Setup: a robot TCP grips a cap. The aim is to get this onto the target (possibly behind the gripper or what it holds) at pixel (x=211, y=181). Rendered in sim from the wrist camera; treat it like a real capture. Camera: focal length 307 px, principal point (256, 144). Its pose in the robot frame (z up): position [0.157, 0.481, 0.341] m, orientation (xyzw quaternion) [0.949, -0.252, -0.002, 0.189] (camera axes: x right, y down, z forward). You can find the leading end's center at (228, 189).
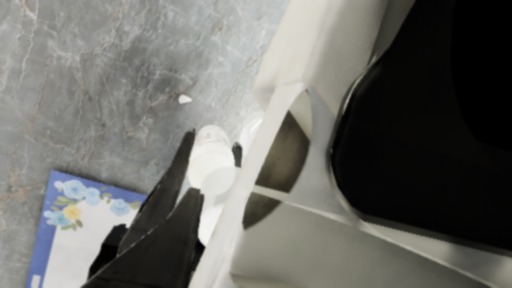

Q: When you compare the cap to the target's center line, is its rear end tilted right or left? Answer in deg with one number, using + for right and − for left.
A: 0

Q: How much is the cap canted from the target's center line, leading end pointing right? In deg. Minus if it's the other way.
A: 0

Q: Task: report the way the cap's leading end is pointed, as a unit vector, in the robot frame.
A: [0.03, 0.06, -1.00]

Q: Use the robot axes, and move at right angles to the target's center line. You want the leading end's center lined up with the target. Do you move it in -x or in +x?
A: -x

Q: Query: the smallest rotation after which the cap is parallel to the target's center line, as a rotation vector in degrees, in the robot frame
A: [-3, 2, 0]

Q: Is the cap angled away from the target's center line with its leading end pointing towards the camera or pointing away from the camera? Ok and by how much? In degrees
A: Towards, 4°

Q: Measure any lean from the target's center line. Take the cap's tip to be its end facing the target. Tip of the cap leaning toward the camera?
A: Yes

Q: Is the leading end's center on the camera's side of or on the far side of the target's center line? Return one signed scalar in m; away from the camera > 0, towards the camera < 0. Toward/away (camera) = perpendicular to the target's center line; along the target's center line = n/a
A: 0.0011

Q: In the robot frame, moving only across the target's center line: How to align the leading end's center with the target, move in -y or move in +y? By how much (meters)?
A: +y, 0.0053 m

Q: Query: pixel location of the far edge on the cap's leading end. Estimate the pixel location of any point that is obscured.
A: (226, 212)

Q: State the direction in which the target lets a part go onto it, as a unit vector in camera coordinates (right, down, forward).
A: [-0.09, -0.36, 0.93]

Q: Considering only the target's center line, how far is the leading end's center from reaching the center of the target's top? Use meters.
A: 0.0058 m

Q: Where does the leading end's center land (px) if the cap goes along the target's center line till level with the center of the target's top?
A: (228, 183)

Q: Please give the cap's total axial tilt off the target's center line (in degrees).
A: 4°
